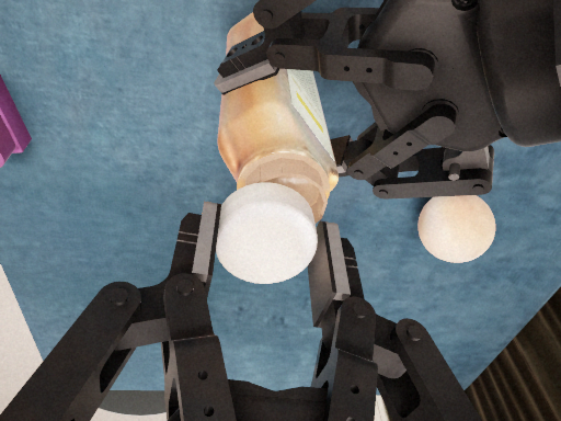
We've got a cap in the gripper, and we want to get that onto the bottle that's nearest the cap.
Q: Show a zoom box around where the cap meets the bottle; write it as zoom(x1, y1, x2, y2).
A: zoom(170, 100, 360, 290)
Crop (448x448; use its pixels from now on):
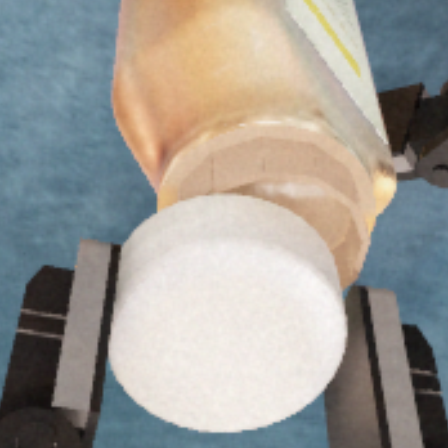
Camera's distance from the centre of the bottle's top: 18.2 cm
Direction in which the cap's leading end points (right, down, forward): [-0.07, -0.56, 0.82]
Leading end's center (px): (224, 291)
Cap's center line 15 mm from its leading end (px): (227, 344)
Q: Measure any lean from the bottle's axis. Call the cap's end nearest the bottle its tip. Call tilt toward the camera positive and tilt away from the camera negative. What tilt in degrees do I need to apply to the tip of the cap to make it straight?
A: +8°
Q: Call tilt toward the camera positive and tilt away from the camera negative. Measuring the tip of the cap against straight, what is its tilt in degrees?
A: -8°
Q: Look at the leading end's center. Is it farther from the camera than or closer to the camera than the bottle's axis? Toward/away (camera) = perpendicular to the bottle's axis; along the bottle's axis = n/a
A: Farther
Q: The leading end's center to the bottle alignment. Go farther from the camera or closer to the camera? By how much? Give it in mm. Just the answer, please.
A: Closer, 4.5 mm
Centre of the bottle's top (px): (270, 251)
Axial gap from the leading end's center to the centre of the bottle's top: 4.9 mm
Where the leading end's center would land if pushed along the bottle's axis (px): (223, 272)
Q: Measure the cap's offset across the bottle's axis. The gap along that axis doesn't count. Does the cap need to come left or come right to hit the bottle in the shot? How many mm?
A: Right, 8.7 mm
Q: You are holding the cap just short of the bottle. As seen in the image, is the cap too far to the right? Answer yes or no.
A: No
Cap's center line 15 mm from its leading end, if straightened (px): (226, 353)
